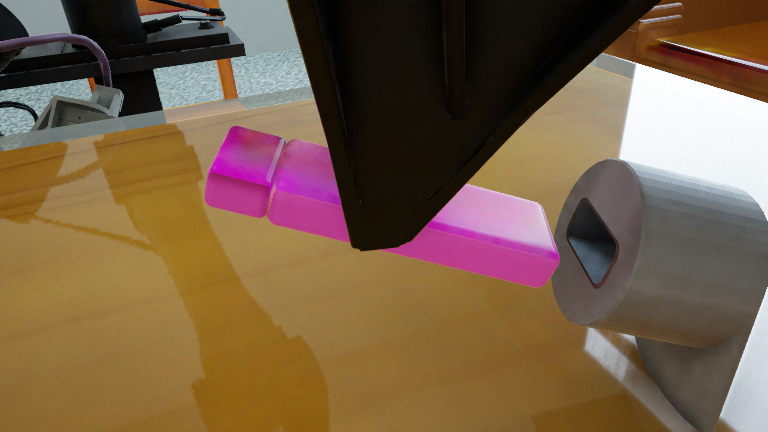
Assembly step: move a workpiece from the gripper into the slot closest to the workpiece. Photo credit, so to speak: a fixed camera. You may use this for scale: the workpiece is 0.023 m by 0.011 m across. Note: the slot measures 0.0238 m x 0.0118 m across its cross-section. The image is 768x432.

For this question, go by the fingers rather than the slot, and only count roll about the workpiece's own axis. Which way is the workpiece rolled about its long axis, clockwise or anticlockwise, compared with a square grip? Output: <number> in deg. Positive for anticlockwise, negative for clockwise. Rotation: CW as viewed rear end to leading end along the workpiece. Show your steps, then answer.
Across its leading end, its midline runs from [535, 260] to [555, 229]
Square in the fingers, that would run from [536, 262] to [554, 228]
So it's rolled about 6° clockwise
Answer: -6

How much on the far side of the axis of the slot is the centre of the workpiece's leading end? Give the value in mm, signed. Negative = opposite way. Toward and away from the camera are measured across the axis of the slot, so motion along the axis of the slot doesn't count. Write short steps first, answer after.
Leading end at [545, 245], slot at [590, 240]
Gap along the axis ≈ 12.0 mm
Pushed straight in, it lands at [591, 255]
Its miss has a component of 4.0 px nearer to the camera
Scale that way ≈ 2.07 px/mm
Offset = 4.0 / 2.07 = 1.9 mm
Answer: -1.9

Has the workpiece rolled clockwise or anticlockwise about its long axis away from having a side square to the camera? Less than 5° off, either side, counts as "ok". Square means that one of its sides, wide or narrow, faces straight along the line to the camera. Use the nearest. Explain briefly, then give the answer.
Across its leading end, its midline runs from [535, 260] to [555, 229]
Square to the camera, that would run from [539, 266] to [550, 225]
So it's rolled about 35° clockwise
Answer: Clockwise

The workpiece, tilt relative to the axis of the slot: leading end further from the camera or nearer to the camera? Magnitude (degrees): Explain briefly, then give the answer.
If it were straight, the workpiece would be seen about 66° from end-on
It's seen about 65° from end-on
Its rear end leans 66 - 65 = 1° nearer to the camera, so its leading end points further from the camera
Answer: Further, 1°

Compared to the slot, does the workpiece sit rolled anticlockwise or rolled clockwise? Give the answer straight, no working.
Clockwise

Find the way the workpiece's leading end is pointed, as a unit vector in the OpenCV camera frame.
[0.96, 0.24, 0.15]

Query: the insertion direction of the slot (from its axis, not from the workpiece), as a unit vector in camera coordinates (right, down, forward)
[0.97, 0.20, 0.14]

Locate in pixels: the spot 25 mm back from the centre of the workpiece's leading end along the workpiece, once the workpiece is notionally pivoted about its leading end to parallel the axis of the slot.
[445, 225]
